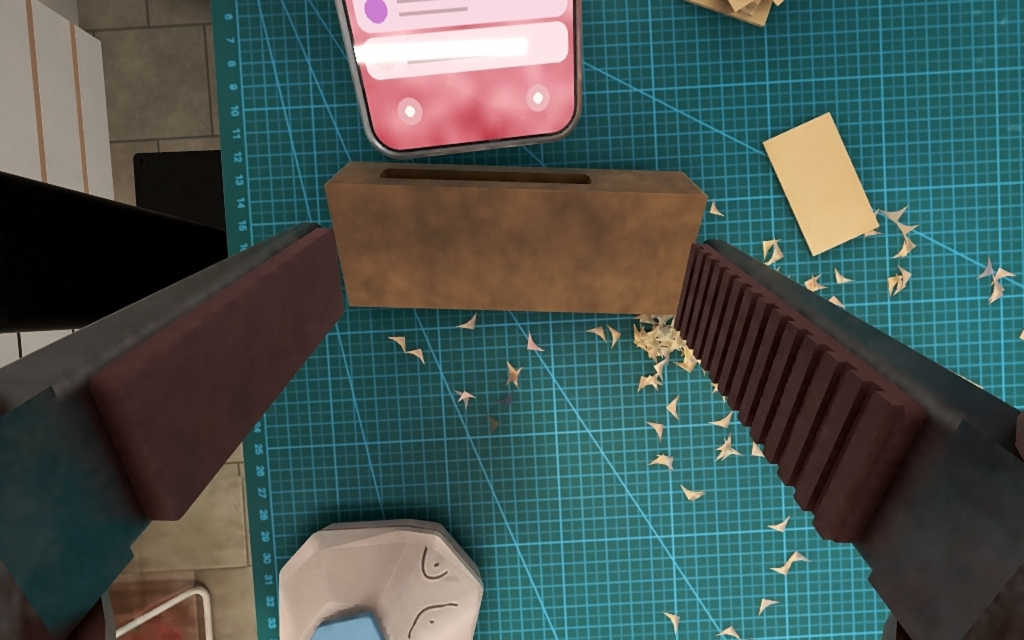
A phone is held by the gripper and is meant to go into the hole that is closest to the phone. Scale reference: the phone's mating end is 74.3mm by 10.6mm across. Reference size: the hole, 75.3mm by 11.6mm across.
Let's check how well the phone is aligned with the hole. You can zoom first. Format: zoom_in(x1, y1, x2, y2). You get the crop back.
zoom_in(260, 0, 720, 460)
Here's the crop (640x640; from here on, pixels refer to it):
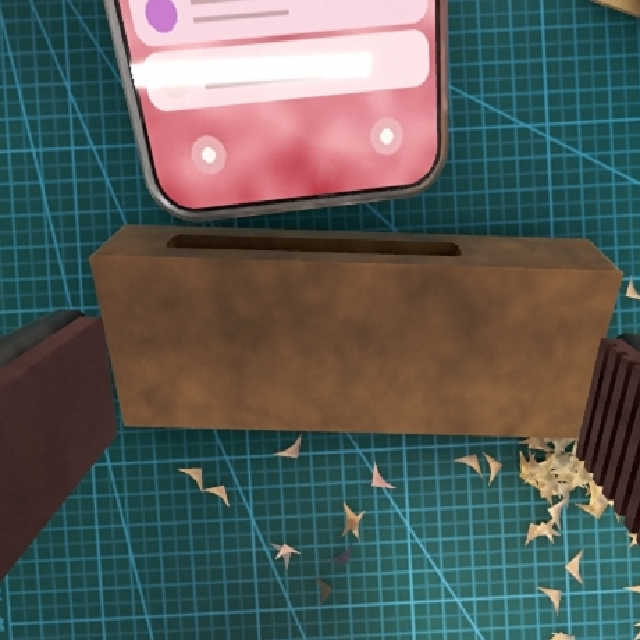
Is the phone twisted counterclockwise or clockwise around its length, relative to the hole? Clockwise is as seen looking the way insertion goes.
Counterclockwise
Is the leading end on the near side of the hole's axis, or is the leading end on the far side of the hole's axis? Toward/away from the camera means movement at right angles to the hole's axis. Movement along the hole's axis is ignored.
Far side
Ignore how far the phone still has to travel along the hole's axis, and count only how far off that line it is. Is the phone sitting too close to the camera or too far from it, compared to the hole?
Too far
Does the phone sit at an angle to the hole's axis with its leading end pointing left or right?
Right
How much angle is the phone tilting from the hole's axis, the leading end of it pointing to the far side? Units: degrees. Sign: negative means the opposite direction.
-5
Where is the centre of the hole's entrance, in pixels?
[314, 244]
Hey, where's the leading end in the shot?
[303, 207]
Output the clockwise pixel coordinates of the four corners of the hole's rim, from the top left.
[174, 234], [456, 242], [462, 256], [163, 247]
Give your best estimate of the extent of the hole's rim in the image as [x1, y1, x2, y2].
[163, 234, 462, 256]
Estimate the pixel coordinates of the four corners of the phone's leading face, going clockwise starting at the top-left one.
[181, 218], [417, 191], [427, 197], [178, 225]
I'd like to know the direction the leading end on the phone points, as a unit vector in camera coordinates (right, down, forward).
[0.08, 0.87, 0.49]
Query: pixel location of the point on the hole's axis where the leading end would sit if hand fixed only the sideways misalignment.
[314, 210]
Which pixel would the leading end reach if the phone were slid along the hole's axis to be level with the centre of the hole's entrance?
[304, 241]
